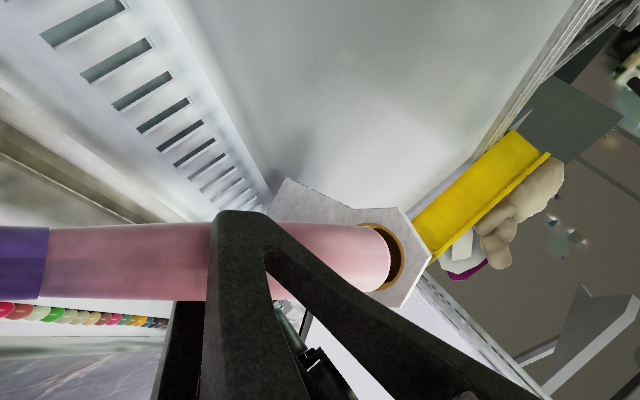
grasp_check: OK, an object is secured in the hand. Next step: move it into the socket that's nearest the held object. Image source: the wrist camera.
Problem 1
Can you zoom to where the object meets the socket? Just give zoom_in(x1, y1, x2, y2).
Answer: zoom_in(140, 10, 530, 400)
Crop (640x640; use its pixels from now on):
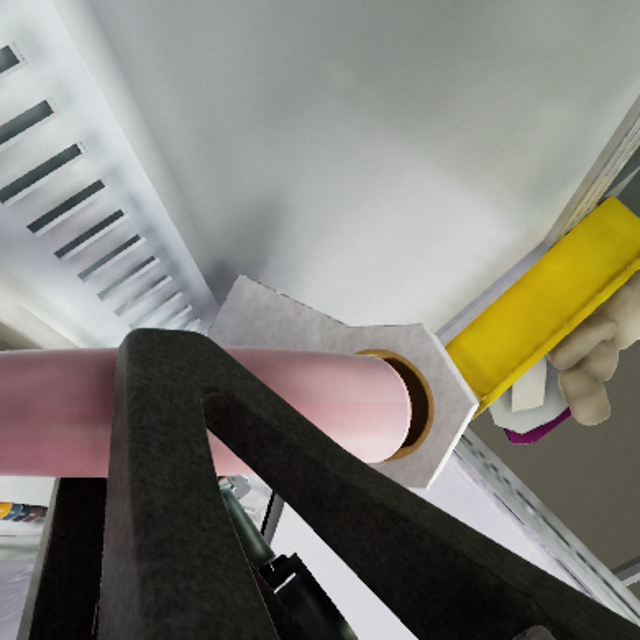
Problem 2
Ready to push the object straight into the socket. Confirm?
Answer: No. Swing the object's rear end 22° right and 2° toward the top of the picture, pivoting on its leading end. Shift the object 0.6 mm left. Then guide it straight in.
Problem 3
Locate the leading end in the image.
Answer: (369, 405)
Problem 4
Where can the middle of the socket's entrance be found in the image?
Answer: (377, 403)
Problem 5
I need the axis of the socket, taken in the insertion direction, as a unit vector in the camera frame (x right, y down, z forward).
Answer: [0.38, 0.15, 0.91]
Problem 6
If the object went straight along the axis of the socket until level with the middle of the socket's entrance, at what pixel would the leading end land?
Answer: (379, 404)
